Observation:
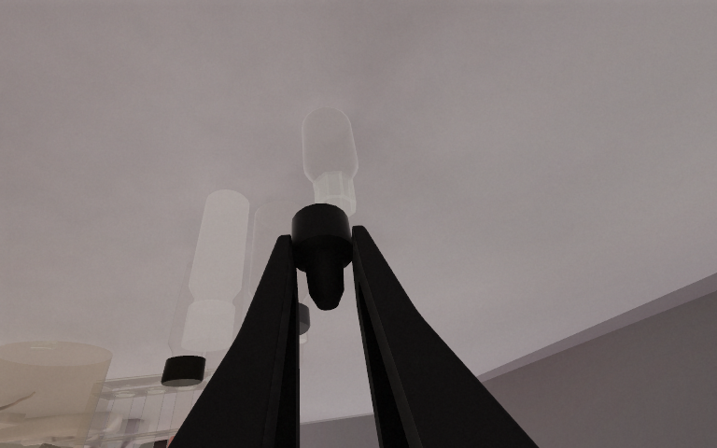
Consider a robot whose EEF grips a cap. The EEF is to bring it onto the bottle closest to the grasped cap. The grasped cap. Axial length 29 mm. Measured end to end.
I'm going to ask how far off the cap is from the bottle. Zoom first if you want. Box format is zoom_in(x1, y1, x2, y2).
zoom_in(200, 160, 370, 330)
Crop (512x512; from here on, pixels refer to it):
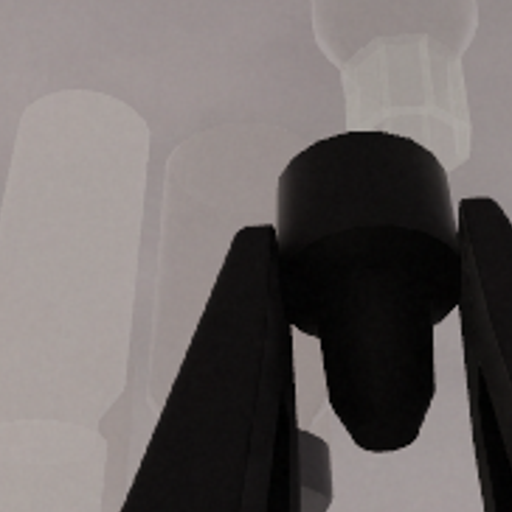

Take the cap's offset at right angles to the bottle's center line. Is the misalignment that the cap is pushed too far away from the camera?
Yes

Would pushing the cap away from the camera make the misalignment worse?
Yes

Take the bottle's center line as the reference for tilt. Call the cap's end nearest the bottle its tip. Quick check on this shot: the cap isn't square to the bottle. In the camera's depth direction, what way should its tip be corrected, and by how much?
Toward the camera, 9°

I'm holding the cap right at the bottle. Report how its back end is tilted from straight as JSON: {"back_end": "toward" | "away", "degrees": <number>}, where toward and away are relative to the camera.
{"back_end": "toward", "degrees": 9}

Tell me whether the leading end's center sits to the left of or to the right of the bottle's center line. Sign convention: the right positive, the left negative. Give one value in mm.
-5.4

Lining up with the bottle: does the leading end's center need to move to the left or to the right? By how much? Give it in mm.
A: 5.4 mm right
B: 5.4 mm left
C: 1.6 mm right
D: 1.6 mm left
A
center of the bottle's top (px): [409, 147]
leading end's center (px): [363, 194]
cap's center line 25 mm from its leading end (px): [378, 394]
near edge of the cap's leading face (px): [355, 130]
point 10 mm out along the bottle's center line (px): [418, 223]
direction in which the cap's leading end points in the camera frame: [-0.14, -0.70, 0.70]
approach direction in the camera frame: [-0.13, -0.80, 0.58]
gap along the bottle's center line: 4.3 mm
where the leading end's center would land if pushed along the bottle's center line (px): [361, 163]
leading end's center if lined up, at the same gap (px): [413, 178]
